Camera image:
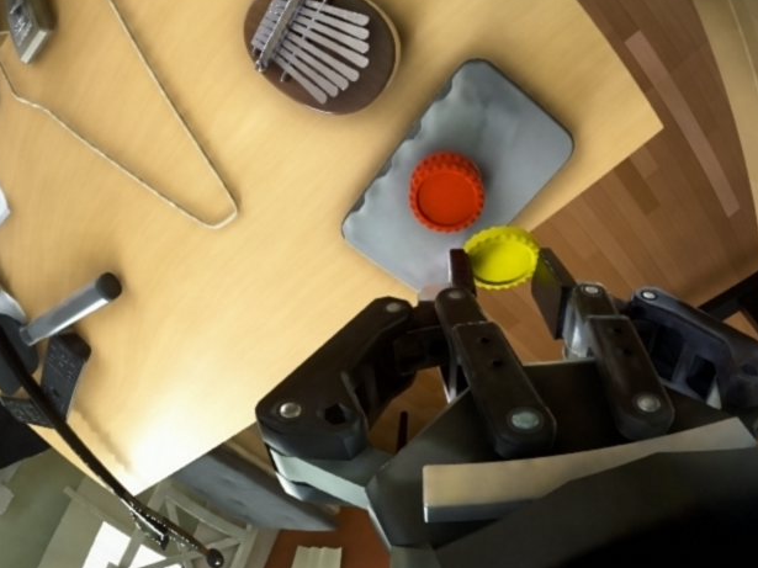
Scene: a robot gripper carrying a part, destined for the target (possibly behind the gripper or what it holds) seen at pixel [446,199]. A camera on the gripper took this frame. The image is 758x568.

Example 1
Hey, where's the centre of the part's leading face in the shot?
[500, 253]

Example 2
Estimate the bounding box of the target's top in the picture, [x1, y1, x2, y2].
[409, 164, 484, 232]

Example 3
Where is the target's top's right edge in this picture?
[484, 196]

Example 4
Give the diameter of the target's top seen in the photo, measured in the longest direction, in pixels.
75 px

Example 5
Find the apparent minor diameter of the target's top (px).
68 px

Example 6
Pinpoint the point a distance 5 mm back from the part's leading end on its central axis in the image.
[501, 262]

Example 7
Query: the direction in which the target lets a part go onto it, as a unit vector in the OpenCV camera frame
[0.00, -0.44, 0.90]

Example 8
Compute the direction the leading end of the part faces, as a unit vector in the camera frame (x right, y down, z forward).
[-0.06, -0.67, 0.74]

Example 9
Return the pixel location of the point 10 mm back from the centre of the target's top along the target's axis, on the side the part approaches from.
[446, 209]

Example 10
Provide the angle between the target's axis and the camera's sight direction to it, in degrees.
24°

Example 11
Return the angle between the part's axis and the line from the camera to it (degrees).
48°

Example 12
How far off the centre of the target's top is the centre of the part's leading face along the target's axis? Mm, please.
18.1 mm

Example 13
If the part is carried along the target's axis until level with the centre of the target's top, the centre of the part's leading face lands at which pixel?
[496, 232]

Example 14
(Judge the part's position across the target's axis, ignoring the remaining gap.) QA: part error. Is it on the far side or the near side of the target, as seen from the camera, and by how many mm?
Far side, 17.6 mm

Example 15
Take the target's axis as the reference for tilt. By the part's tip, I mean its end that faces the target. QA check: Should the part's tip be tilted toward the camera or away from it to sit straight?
The tip should be tilted 16° away from the camera.

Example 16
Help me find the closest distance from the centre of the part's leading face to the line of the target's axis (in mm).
26.8 mm
